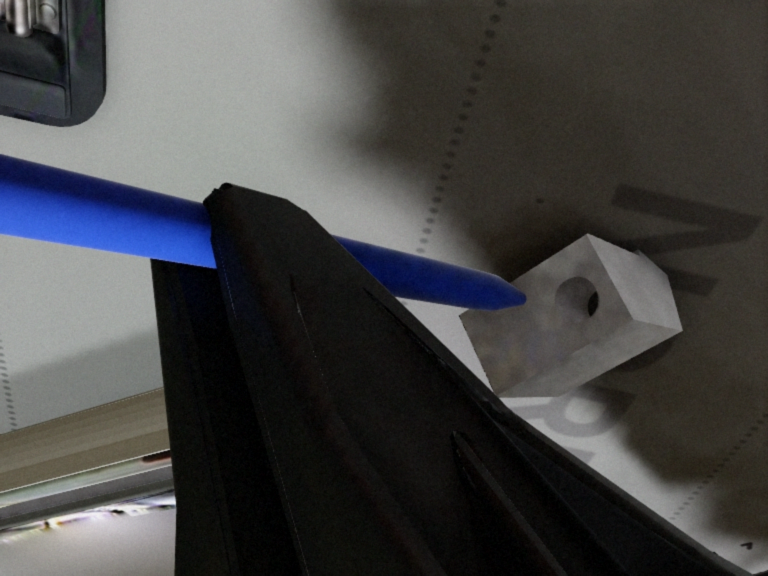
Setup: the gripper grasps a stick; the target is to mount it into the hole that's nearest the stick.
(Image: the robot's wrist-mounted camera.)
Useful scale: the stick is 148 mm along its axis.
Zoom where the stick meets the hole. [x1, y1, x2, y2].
[420, 220, 640, 440]
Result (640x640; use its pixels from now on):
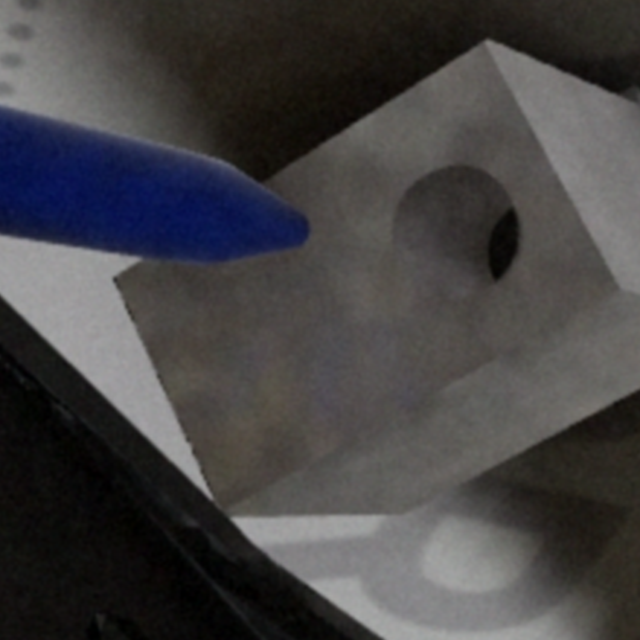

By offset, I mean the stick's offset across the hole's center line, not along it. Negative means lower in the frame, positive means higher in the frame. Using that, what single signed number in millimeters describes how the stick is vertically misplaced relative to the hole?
-2.1 mm

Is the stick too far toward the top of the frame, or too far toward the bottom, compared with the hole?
Too far toward the bottom

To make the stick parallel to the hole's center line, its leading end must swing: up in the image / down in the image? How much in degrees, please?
0°

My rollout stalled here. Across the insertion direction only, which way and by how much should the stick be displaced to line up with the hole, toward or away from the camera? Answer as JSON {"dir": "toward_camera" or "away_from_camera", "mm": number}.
{"dir": "toward_camera", "mm": 7.5}

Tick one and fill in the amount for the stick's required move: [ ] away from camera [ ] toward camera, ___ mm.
Toward camera, 7.5 mm

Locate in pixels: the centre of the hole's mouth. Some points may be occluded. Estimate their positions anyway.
(454, 231)

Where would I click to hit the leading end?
(301, 231)

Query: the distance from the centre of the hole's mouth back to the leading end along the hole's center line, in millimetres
5.1 mm

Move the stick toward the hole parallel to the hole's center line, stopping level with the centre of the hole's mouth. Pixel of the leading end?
(336, 238)
